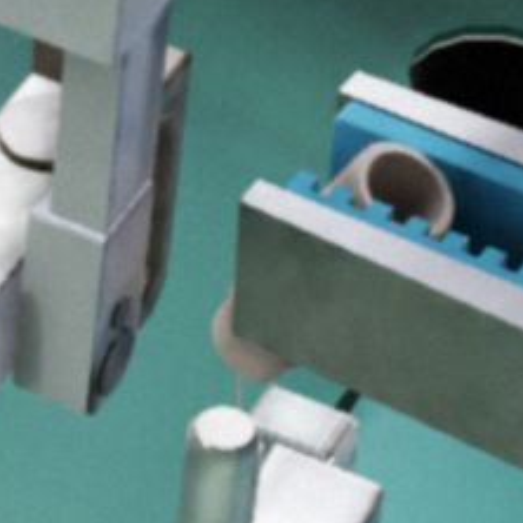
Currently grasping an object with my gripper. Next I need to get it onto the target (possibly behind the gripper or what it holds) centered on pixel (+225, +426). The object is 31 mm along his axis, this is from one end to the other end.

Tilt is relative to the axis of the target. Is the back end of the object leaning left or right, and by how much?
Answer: Right, 24°
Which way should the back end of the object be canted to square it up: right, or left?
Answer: It should be canted left.
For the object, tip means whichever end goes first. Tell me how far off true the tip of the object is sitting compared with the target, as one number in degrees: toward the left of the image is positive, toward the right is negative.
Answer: 24°
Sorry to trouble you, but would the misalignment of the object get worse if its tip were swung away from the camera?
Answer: Yes
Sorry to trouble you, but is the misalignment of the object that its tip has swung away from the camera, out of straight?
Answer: Yes
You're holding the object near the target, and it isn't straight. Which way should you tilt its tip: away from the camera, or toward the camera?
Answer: toward
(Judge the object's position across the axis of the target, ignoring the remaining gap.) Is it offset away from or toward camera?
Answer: Toward
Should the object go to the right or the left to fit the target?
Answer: It should go to the left.
